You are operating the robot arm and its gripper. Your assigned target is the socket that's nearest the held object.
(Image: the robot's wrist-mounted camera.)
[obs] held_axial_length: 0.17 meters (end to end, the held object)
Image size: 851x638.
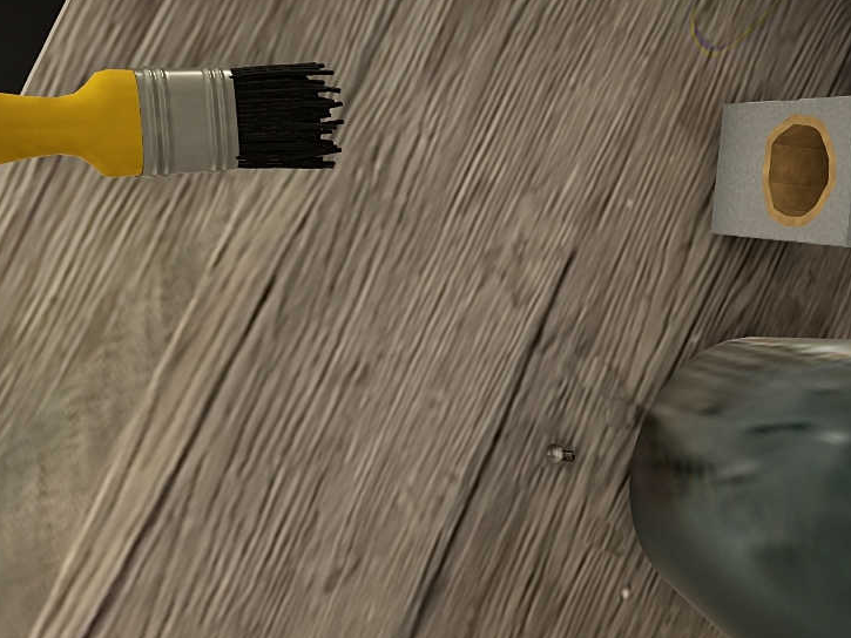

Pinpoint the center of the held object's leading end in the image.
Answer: (327, 114)
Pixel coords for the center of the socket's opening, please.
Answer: (798, 170)
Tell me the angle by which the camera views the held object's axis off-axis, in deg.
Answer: 54.4
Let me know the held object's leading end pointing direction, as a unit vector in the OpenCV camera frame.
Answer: [0.85, -0.09, 0.51]
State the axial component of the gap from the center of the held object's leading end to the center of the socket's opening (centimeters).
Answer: 17.29
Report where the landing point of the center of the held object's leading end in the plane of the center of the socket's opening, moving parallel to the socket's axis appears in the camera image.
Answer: (798, 168)
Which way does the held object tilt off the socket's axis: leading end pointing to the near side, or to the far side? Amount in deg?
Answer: 12.7 degrees to the far side
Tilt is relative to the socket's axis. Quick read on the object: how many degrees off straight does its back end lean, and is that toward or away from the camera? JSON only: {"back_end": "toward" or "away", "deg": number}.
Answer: {"back_end": "toward", "deg": 12.7}
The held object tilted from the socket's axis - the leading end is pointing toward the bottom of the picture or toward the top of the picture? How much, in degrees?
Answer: 7.2 degrees up
